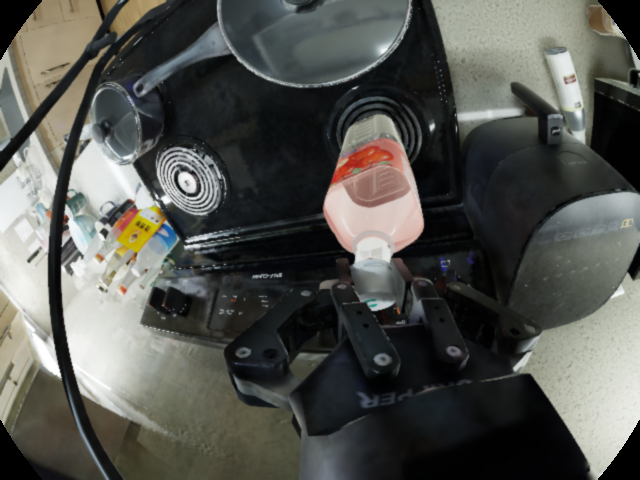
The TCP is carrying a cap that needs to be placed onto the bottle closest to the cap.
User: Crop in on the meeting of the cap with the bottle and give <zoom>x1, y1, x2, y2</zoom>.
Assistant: <zoom>330, 220, 430, 320</zoom>
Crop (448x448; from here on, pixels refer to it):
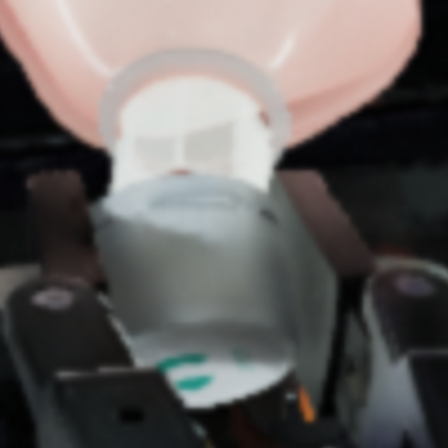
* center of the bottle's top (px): x=187, y=222
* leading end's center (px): x=178, y=229
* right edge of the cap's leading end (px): x=281, y=219
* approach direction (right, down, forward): [0.19, -0.65, 0.74]
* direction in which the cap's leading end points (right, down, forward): [0.00, -0.78, 0.62]
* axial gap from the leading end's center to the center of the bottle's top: 6.5 mm
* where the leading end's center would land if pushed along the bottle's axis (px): x=180, y=198
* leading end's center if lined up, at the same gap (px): x=185, y=253
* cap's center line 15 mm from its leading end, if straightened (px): x=172, y=308
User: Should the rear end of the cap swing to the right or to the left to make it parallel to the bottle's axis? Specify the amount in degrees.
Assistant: 10 deg left
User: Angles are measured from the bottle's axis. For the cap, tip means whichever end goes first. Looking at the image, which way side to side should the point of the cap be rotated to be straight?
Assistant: Right
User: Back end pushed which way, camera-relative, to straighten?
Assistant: Toward the camera.
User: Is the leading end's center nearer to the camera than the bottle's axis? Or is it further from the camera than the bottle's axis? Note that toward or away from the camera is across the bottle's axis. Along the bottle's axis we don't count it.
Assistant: nearer
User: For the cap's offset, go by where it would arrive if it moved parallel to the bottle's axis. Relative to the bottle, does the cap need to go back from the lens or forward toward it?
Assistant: Back from the lens, 5.4 mm.
